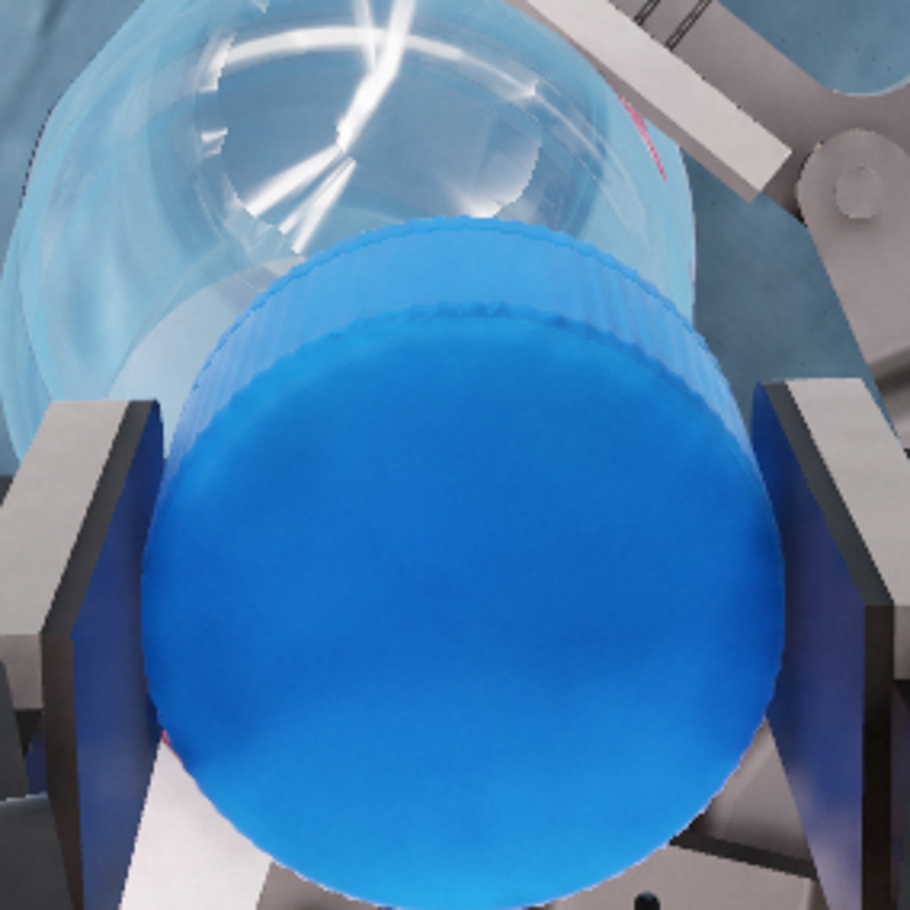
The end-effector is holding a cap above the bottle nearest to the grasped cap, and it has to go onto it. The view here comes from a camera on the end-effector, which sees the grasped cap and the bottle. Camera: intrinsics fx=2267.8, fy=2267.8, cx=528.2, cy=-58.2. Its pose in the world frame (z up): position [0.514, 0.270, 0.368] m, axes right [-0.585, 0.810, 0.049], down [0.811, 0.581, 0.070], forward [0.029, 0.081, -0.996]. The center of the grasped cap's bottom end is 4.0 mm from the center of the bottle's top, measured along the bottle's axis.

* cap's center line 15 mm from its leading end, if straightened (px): (464, 568)

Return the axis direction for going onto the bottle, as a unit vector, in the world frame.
[0.00, 0.00, -1.00]

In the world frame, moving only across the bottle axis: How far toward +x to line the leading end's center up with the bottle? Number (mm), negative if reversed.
+6.1
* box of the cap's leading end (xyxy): [168, 214, 747, 764]

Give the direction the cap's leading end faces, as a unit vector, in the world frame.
[-0.07, -0.05, -1.00]
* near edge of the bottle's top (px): (333, 253)

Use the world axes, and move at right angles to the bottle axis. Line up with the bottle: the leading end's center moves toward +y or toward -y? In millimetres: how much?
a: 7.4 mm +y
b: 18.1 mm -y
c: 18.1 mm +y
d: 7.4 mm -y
d
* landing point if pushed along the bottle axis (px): (459, 477)

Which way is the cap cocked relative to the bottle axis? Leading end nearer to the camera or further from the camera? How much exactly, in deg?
nearer, 5 degrees

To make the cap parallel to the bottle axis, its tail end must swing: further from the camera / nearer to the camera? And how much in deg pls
nearer, 5 degrees

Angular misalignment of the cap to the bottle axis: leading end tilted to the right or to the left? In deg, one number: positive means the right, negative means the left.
0
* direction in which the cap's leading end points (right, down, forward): [-0.05, -0.16, 0.99]

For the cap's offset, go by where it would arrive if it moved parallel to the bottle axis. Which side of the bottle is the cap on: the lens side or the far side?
the lens side

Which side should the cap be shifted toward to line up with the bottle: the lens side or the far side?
the far side
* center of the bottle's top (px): (325, 487)
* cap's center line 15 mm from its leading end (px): (463, 589)
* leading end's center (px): (460, 494)
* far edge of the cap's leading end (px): (449, 765)
